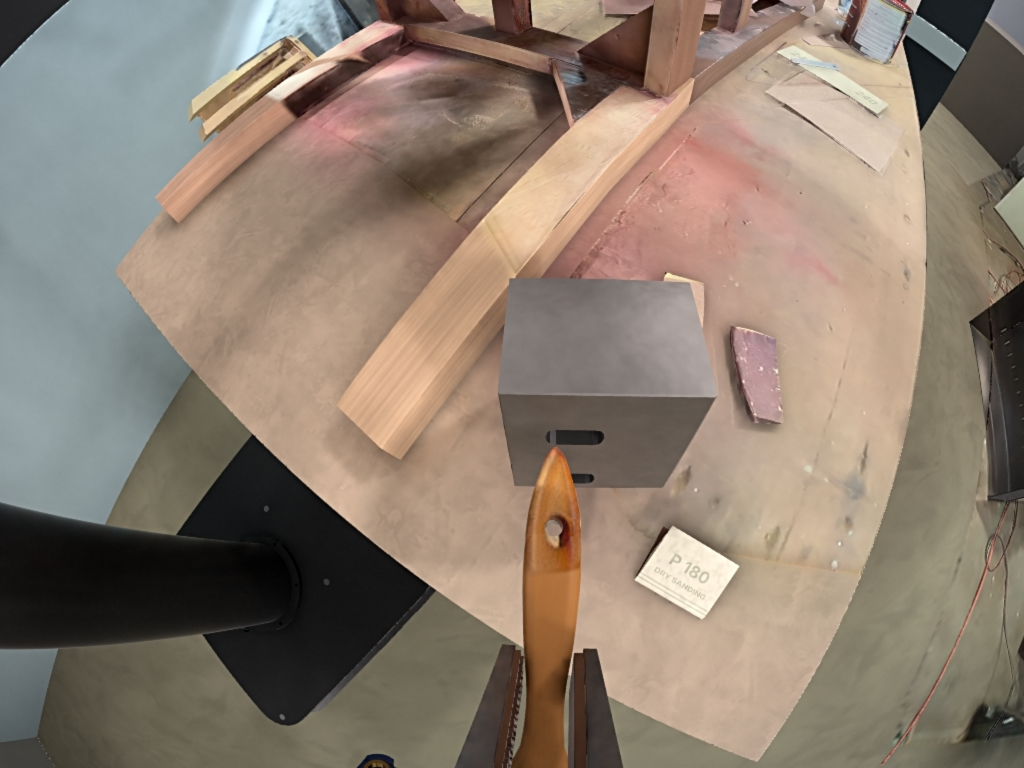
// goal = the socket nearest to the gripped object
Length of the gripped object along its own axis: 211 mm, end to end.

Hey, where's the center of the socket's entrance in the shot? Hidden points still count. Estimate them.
(574, 437)
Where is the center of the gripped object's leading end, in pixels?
(555, 448)
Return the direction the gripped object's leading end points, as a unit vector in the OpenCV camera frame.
[0.06, -0.87, 0.49]
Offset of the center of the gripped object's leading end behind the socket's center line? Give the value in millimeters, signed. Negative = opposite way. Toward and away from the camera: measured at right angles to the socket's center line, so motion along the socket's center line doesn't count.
-6.6
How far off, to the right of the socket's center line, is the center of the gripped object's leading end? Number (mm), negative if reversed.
-7.6
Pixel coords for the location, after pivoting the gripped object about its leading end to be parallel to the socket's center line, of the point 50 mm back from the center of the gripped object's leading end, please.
(551, 577)
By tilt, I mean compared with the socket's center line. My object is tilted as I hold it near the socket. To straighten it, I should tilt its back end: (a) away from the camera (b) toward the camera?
b
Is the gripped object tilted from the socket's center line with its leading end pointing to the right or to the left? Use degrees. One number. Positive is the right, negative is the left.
0.0
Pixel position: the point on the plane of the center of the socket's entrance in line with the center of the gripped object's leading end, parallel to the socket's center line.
(556, 430)
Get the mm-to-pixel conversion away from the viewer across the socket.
1.1
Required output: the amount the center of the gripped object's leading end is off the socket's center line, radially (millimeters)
10.0 mm
